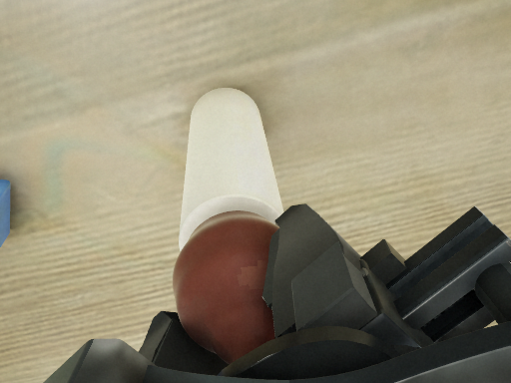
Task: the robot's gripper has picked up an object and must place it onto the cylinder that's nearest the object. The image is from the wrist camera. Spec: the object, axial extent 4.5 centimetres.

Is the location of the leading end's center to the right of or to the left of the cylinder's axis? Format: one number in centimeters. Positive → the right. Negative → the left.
0.0
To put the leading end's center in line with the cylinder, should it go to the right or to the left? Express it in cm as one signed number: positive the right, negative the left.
0.0
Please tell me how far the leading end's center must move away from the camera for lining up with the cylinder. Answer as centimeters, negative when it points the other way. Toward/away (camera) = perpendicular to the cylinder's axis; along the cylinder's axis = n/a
0.0
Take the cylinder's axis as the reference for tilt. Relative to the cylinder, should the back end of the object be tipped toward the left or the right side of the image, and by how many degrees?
Toward the left side, 5 degrees
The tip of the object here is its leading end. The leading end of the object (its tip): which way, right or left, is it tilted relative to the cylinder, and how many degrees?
Left, 5°
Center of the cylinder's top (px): (234, 244)
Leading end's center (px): (233, 251)
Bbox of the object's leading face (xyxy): [183, 209, 282, 289]
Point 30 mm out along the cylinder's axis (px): (240, 326)
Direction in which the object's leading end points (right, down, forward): [-0.17, -0.49, 0.85]
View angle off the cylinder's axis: 36°
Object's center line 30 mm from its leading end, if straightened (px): (239, 337)
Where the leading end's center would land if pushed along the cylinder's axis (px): (233, 246)
